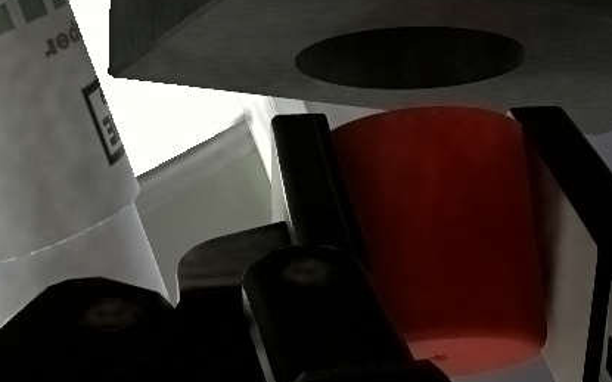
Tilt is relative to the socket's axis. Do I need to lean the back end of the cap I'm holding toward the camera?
No.
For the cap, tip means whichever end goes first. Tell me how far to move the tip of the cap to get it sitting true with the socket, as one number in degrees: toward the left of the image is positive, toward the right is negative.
-4.7°
